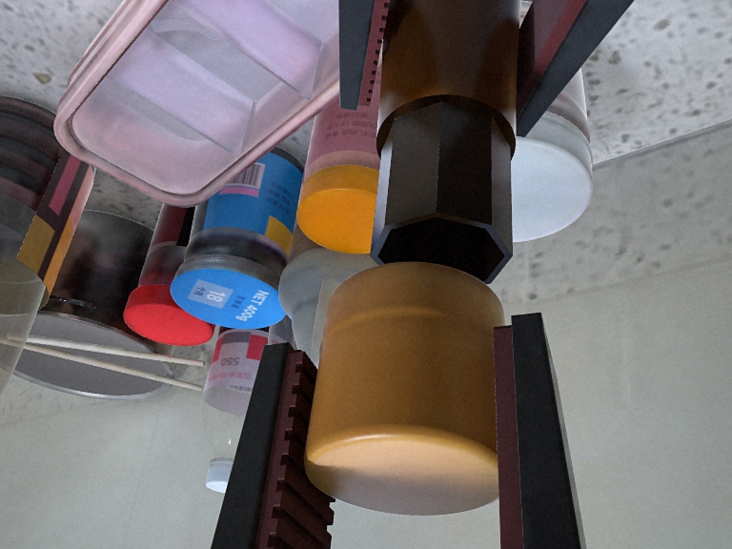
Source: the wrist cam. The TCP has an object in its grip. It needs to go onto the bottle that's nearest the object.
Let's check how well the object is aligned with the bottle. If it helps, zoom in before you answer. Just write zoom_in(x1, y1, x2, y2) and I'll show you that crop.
zoom_in(210, 119, 640, 549)
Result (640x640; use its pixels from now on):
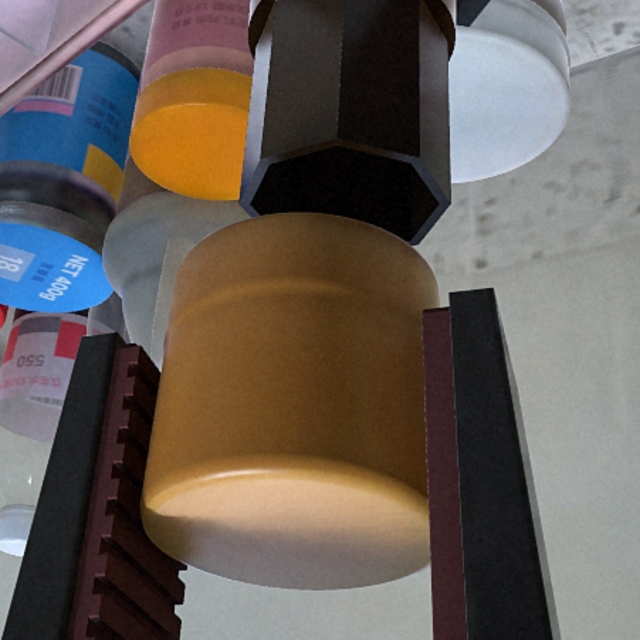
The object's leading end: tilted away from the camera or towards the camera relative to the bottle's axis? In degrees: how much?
5 deg away
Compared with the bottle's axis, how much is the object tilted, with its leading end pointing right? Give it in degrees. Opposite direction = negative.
-1
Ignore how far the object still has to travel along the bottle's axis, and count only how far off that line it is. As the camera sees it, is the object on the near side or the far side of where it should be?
the near side
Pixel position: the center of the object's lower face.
(305, 293)
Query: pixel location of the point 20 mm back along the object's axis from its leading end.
(298, 436)
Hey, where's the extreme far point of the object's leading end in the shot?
(303, 361)
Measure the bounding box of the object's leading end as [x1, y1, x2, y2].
[175, 210, 438, 361]
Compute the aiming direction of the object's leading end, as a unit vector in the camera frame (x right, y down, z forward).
[0.08, -0.79, 0.61]
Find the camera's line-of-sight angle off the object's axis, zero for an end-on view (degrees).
55
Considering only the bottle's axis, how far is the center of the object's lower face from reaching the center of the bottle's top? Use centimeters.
1.5 cm
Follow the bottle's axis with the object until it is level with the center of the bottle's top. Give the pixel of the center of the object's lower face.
(312, 195)
